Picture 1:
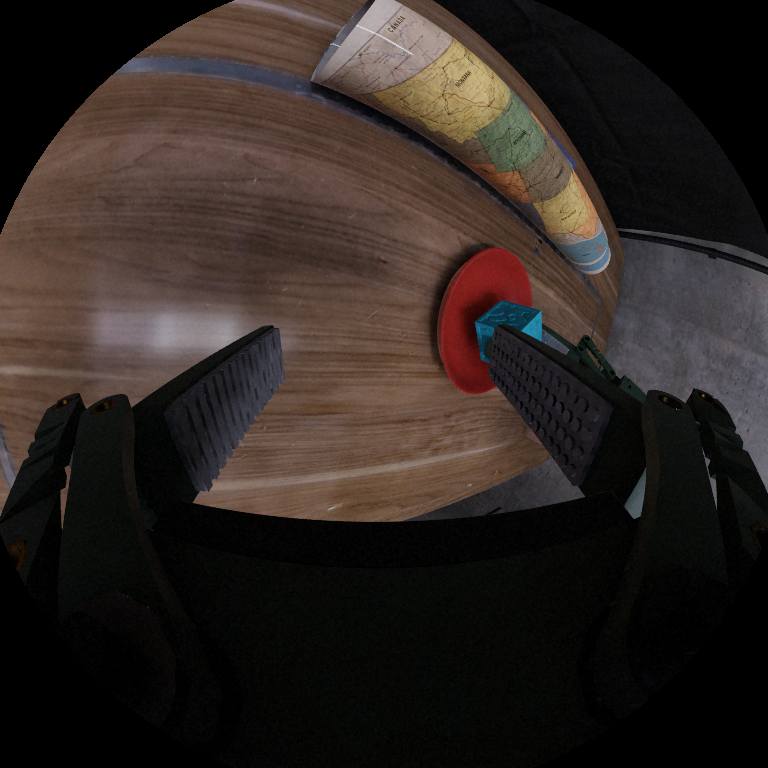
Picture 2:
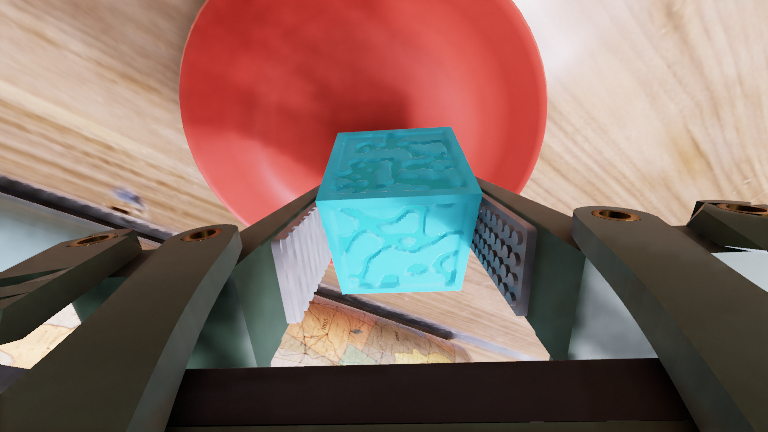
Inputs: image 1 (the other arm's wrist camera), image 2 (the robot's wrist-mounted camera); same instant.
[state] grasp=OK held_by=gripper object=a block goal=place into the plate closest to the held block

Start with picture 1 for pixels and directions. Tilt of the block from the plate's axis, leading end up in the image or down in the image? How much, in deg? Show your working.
Leading end at x=491, y=329
10 mm back along its center line: x=498, y=332
If it were straight, that would be at x=498, y=331
The difference has a component of 0.2 px down in the image
At about 0.92 px/mm, that's 0.2 / 0.92 = 0.2 mm
Its rear end leans asin(0.2 / 10) = 1° that way, so its leading end points up in the image
Final answer: Up, 1°

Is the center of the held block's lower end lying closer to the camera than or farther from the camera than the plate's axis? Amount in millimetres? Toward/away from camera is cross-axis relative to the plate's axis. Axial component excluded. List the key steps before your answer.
Picture 1: leading end at x=491, y=329, plate at x=495, y=323
Picture 2: leading end at x=395, y=177, plate at x=368, y=172
Let g be the gap along the axis, d the offset away from picture 1's camera, and s the offset downward in picture 1
s ≈ 7.7 mm
In picture 1 it looks -3.1 mm out along the axis: 0.83 g + 0.56 d - 0.01 s = -3.1
In picture 2 it looks 14.0 mm across the axis (right is positive): -0.86 d + 0.51 s = 14.0
Solving: g = 4.3 mm, d = -11.7 mm
Final answer: Closer, 11.7 mm

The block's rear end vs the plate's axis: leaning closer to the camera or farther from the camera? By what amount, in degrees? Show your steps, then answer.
If it were straight, the block would be seen about 55° from end-on
It's seen about 58° from end-on
Its rear end leans 58 - 55 = 3° farther from the camera, so its leading end points closer to the camera
Final answer: Farther, 3°
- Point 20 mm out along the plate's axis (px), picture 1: x=510, y=327
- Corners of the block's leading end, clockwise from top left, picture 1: x=474, y=321, x=501, y=299, x=505, y=336, x=481, y=359
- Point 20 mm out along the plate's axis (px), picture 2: x=367, y=197
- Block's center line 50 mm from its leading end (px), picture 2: x=399, y=253
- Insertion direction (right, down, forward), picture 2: [-0.02, -0.69, 0.73]
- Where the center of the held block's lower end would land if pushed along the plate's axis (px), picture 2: x=395, y=172
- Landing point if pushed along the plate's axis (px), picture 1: x=488, y=328

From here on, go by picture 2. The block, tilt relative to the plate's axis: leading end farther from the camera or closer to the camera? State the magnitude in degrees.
Farther, 3°

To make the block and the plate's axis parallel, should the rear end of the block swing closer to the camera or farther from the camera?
Farther
